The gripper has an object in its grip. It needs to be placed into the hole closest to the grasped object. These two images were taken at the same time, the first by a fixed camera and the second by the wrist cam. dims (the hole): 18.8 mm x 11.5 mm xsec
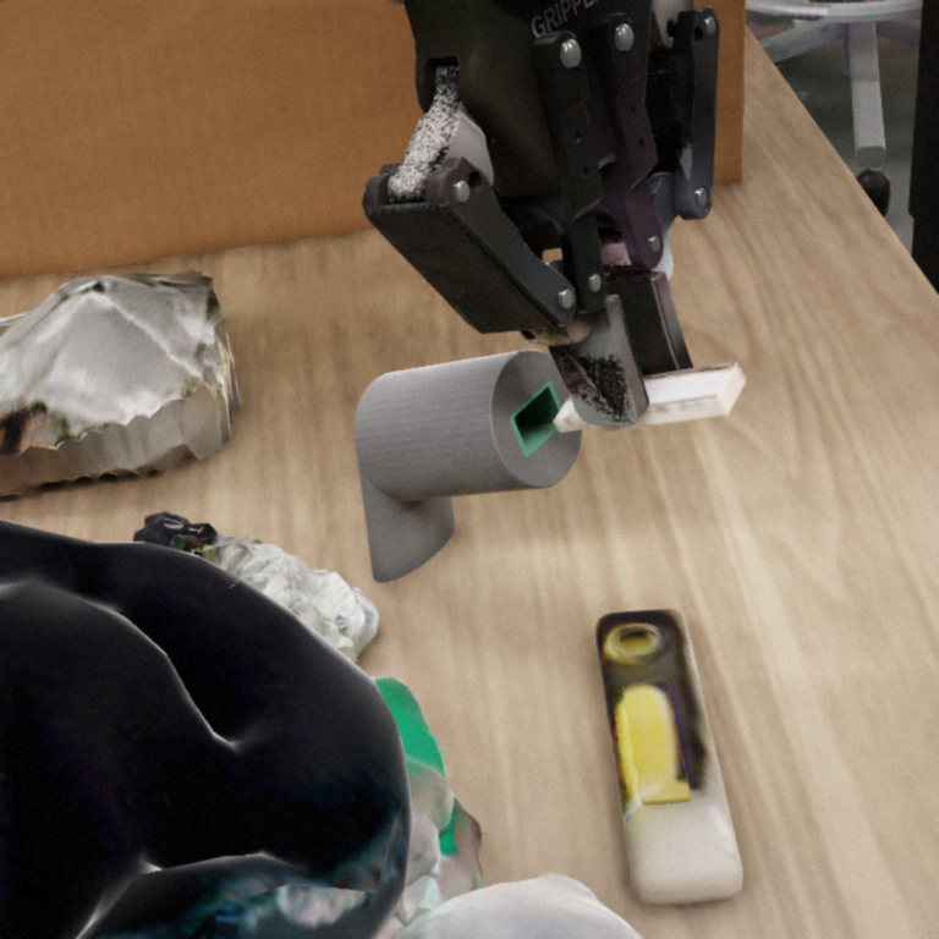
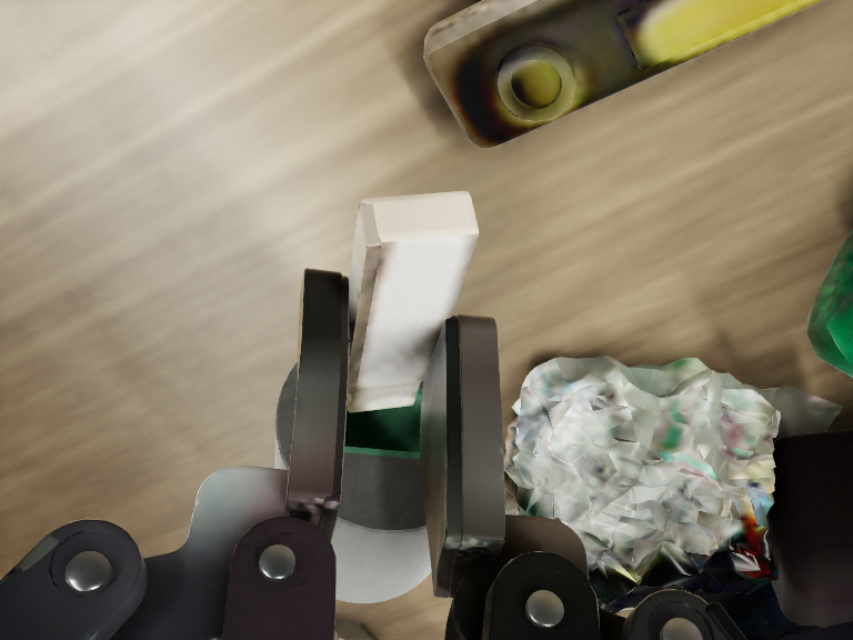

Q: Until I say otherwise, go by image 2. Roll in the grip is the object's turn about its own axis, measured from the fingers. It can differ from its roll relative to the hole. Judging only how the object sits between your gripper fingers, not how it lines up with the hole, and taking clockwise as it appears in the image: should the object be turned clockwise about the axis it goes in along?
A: Yes
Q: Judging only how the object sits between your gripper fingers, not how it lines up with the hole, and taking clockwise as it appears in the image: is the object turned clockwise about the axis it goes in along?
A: No
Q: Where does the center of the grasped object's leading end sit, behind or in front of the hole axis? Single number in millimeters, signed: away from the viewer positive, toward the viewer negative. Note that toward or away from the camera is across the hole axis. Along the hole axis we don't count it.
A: +0.5
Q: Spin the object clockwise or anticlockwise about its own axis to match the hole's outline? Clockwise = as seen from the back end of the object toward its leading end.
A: clockwise
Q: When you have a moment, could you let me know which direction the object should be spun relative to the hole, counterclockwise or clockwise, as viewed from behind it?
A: Clockwise
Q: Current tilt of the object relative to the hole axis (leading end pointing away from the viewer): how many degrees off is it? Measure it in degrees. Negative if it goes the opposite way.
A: +1
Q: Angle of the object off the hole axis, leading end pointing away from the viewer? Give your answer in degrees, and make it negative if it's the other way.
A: +1
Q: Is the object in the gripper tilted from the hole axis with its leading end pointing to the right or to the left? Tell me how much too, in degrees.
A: 0°
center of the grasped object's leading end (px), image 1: (564, 414)
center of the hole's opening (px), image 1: (538, 418)
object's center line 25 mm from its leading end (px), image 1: (633, 404)
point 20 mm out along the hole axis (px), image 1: (591, 411)
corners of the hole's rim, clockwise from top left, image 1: (512, 415), (548, 386), (562, 421), (527, 451)
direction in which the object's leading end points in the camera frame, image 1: [-0.73, 0.09, 0.68]
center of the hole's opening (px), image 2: (390, 420)
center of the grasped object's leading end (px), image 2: (379, 397)
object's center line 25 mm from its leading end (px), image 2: (394, 334)
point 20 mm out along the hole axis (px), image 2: (403, 375)
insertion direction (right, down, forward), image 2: [-0.14, 0.46, 0.88]
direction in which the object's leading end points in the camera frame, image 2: [-0.13, 0.45, 0.88]
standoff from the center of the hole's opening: 7.5 mm
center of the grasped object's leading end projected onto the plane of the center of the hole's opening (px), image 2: (375, 414)
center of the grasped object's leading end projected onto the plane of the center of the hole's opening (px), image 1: (544, 416)
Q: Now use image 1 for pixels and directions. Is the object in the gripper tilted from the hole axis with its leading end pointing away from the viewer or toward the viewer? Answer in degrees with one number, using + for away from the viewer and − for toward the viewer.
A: 0
